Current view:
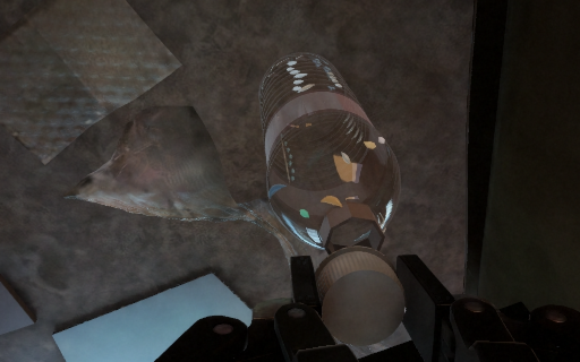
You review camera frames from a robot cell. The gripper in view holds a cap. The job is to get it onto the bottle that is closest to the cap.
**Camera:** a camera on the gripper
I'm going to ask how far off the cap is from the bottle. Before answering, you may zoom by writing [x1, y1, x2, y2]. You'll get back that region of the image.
[270, 190, 440, 360]
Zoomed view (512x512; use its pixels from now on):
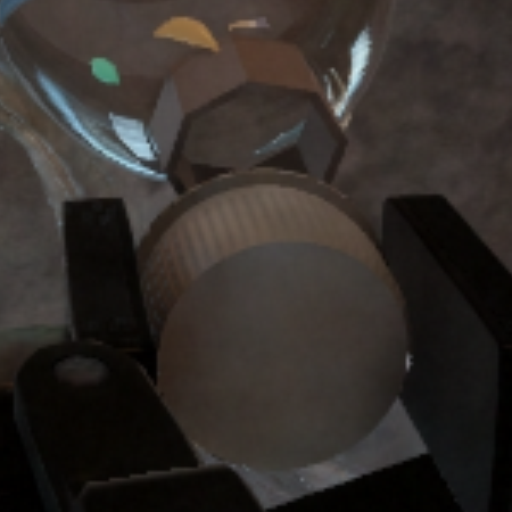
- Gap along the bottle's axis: 24.5 mm
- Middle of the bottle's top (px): (256, 158)
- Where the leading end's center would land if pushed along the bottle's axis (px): (217, 166)
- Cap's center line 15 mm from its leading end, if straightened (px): (286, 385)
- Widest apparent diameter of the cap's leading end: 264 px
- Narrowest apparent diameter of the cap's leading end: 239 px
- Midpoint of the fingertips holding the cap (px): (252, 276)
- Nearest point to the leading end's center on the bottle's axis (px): (300, 282)
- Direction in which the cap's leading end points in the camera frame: [-0.05, -0.23, 0.97]

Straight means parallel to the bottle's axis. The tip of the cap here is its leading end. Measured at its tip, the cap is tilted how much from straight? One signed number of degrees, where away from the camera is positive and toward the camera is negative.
+14.8°

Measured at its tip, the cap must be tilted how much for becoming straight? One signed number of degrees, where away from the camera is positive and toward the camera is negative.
-14.8°
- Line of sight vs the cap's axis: 28.0 degrees
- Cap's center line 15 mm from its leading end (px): (282, 355)
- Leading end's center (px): (256, 291)

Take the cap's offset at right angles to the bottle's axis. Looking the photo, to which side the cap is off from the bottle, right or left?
Left

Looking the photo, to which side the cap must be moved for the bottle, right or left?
Right
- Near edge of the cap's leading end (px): (215, 175)
